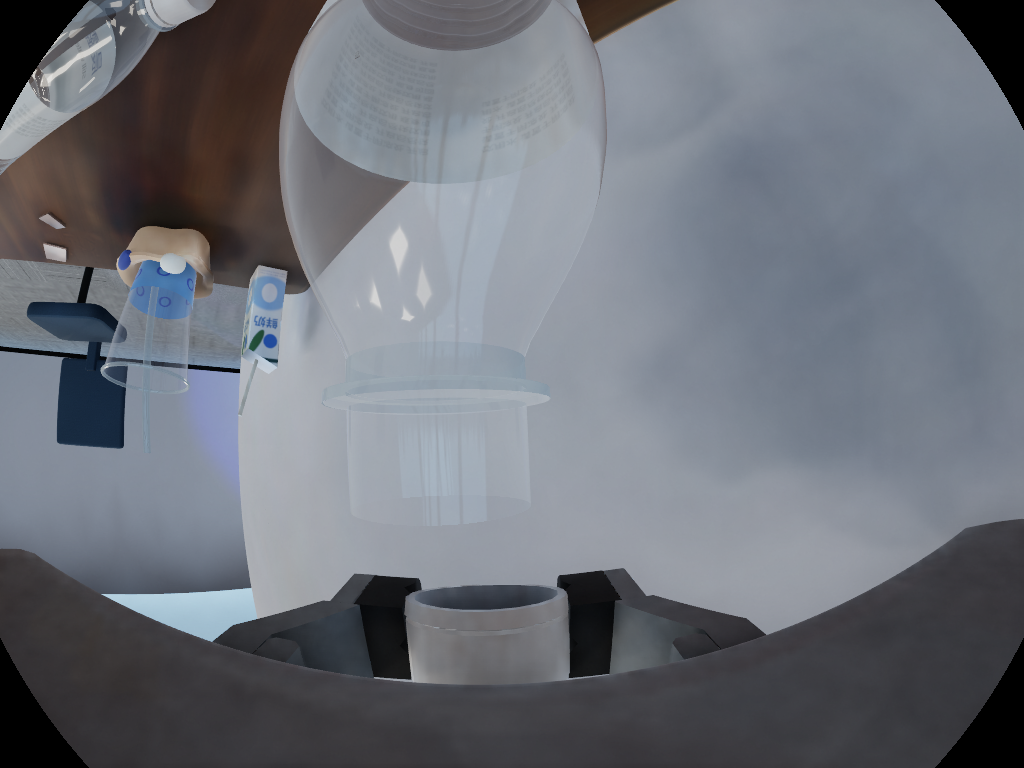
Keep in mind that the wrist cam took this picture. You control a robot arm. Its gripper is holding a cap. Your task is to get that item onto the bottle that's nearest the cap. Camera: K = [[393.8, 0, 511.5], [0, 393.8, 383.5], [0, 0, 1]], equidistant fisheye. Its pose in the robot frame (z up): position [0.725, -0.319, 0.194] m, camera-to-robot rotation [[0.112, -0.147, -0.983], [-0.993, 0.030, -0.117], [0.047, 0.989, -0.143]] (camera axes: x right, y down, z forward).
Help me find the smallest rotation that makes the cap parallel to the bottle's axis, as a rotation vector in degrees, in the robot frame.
[1, -12, 0]
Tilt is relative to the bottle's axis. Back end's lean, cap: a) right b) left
b
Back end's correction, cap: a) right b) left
a
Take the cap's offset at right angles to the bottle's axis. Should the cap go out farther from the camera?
No
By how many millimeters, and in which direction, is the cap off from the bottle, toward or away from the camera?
15.6 mm away from the camera
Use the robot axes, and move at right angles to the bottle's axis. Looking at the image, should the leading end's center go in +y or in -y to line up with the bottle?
+y
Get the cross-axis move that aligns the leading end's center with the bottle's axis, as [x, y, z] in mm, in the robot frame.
[15.8, 6.2, 0.0]
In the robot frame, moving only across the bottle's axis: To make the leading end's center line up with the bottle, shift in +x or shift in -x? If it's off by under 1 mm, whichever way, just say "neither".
+x
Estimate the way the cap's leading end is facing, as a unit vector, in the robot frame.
[-0.21, -0.02, -0.98]
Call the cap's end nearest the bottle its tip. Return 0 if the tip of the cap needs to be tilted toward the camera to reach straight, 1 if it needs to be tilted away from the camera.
0
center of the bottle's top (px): (436, 408)
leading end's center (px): (486, 595)
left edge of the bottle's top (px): (329, 410)
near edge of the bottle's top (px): (427, 394)
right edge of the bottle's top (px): (547, 404)
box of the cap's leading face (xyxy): [404, 583, 568, 612]
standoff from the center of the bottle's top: 35.2 mm
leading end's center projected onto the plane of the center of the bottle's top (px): (476, 414)
